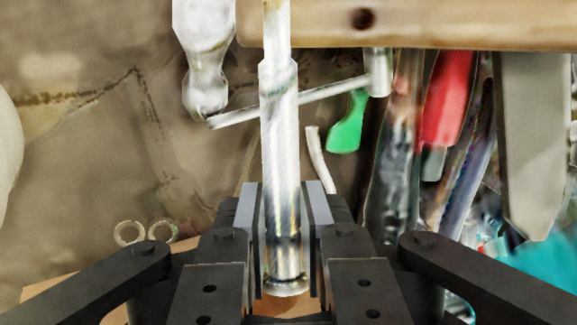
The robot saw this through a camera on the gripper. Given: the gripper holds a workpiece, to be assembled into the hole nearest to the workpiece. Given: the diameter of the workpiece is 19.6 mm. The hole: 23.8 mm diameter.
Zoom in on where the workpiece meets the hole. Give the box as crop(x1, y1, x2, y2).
crop(150, 35, 440, 325)
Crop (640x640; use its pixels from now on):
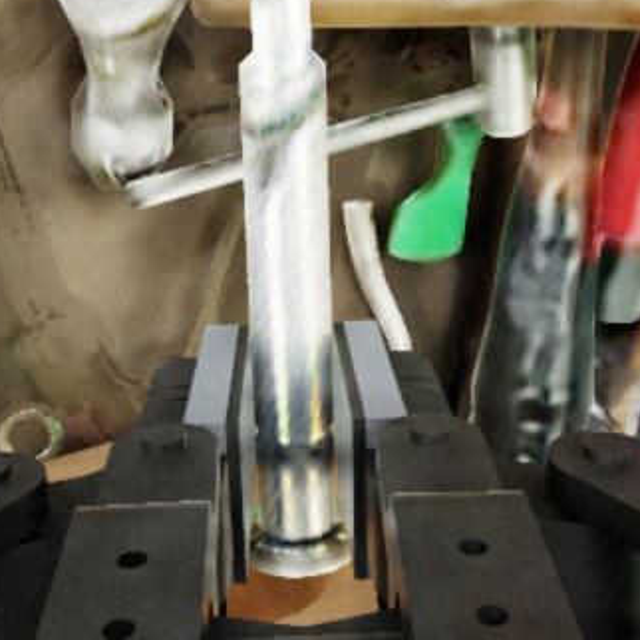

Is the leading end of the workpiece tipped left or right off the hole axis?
Left

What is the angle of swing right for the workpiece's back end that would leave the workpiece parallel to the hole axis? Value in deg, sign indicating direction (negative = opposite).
-6

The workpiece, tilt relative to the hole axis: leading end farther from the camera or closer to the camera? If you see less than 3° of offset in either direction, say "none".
none

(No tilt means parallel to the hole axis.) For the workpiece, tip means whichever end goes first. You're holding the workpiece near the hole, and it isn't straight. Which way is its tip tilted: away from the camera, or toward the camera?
toward

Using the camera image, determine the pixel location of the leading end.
(298, 548)

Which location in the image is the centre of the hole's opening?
(258, 577)

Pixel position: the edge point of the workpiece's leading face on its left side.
(235, 553)

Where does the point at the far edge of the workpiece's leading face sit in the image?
(292, 517)

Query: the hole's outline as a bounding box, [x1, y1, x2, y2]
[185, 535, 331, 625]

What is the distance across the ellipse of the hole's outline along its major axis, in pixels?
149 px

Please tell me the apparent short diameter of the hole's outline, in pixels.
87 px

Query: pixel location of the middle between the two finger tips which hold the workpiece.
(294, 400)

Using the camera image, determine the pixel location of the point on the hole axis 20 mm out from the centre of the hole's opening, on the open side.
(240, 465)

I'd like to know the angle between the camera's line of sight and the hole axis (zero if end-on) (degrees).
56°

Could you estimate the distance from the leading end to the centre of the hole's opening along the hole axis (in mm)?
4.0 mm

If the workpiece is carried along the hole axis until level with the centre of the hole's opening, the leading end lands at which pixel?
(301, 569)
